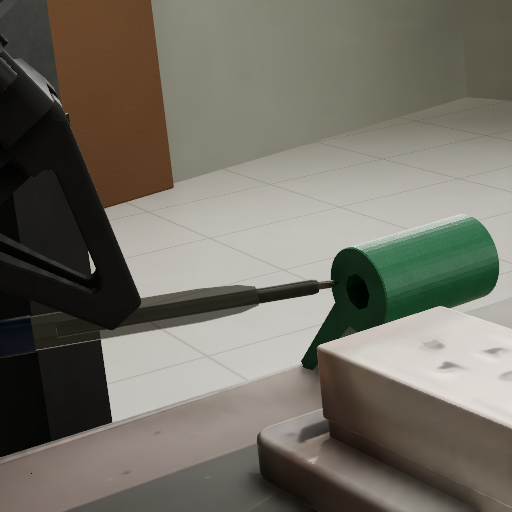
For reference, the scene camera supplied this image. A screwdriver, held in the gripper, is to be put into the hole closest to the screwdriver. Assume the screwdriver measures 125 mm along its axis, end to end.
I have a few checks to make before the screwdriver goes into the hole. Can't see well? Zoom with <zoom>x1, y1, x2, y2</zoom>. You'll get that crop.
<zoom>280, 220, 410, 350</zoom>
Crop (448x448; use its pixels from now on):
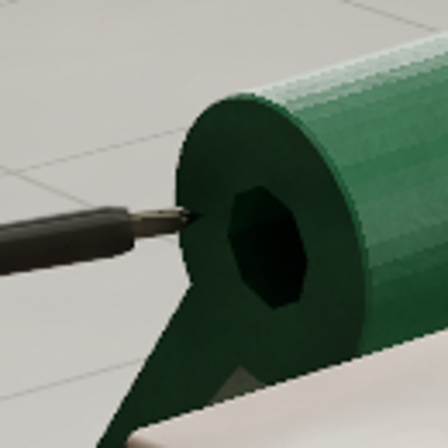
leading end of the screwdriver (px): (204, 214)
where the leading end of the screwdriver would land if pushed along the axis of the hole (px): (207, 214)
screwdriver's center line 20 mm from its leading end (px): (14, 246)
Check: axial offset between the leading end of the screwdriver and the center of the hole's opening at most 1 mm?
yes
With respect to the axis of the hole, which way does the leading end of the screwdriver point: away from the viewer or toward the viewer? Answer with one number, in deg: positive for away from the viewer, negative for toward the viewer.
-21.0
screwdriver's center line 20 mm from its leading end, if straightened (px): (45, 264)
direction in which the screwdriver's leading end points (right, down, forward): [0.97, -0.16, 0.17]
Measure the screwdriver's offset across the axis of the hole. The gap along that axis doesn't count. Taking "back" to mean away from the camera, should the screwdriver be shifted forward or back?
forward
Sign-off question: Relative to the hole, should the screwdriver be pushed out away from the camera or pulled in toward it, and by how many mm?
In toward the camera, 8.5 mm
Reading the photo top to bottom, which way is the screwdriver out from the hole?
Toward the top
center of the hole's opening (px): (267, 247)
